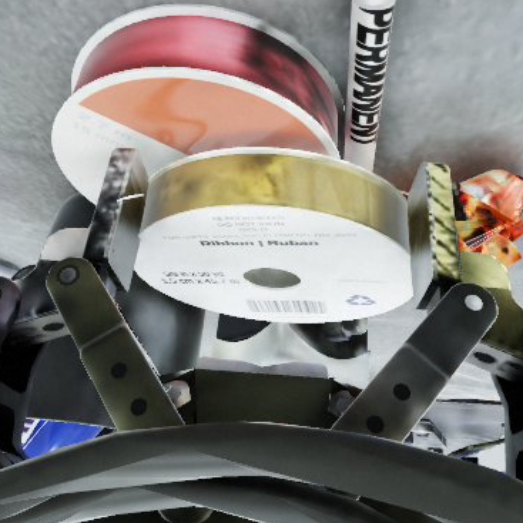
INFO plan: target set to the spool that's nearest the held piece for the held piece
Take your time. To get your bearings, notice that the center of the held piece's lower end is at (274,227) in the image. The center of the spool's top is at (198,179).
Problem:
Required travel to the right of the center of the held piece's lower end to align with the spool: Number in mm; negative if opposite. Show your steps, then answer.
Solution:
Leading end at (274,227), spool at (198,179)
Gap along the axis ≈ 6.3 mm
Pushed straight on, it lands at (275,212)
Its miss has a component of 80.8 px to the right
Scale that way ≈ 2.78 px/mm
Offset = 80.8 / 2.78 = 29.1 mm
Answer: -29.1

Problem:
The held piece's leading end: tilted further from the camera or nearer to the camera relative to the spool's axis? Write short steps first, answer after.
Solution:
If it were straight, the held piece would be seen about 61° from end-on
It's seen about 62° from end-on
Its tail end leans 62 - 61 = 1° further from the camera, so its leading end points nearer to the camera
Answer: Nearer

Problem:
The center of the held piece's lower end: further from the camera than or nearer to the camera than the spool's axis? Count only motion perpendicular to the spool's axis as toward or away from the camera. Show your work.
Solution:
Leading end at (274,227), spool at (198,179)
Gap along the axis ≈ 6.3 mm
Pushed straight on, it lands at (275,212)
Its miss has a component of 21.7 px further from the camera
Scale that way ≈ 1.47 px/mm
Offset = 21.7 / 1.47 = 14.8 mm
Answer: Further

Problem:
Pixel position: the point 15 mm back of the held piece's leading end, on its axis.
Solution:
(270,264)

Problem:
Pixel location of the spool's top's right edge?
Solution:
(339,200)

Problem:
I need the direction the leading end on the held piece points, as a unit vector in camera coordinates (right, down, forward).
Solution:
[0.10, -0.90, 0.43]

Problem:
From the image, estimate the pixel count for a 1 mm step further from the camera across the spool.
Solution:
1.6

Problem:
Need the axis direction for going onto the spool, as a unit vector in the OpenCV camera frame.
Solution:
[0.10, -0.88, 0.45]
